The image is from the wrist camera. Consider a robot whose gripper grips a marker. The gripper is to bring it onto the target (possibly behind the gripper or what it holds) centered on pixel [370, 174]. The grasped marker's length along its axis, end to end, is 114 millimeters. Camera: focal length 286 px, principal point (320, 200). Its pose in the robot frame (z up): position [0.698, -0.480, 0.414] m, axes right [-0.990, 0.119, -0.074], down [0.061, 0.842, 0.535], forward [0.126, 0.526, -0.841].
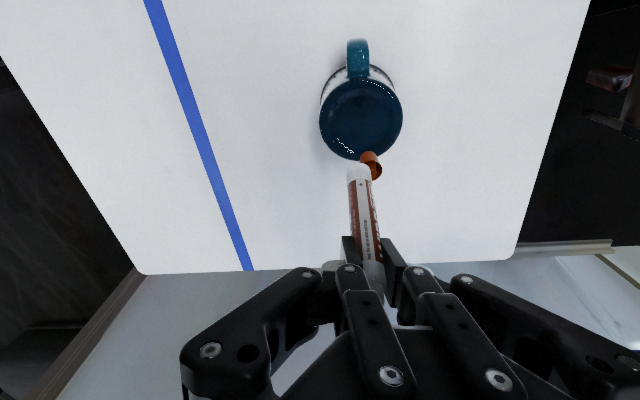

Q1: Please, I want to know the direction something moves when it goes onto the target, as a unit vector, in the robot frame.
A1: [0.00, 0.00, -1.00]
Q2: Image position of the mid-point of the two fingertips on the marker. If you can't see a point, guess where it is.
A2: (363, 253)
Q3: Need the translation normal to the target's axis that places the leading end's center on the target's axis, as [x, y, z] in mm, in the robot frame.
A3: [-9.8, 7.6, 0.0]
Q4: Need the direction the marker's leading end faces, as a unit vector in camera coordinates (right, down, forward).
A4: [0.02, -0.71, 0.70]
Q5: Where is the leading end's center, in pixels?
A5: (358, 172)
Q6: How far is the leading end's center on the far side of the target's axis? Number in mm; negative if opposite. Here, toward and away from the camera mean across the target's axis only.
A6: -8.3
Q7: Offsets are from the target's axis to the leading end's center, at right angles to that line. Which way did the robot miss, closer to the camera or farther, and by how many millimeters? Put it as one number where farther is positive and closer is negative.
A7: -8.3 mm
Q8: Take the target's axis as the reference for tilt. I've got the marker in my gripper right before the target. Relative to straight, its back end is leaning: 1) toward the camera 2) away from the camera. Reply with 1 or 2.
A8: 2
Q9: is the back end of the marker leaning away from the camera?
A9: yes
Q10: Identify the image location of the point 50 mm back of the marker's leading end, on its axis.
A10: (363, 224)
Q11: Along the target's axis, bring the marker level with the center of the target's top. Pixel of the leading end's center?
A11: (357, 166)
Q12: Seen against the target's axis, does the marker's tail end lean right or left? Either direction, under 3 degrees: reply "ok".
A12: ok
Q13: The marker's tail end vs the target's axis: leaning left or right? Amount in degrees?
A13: right, 0.2 degrees
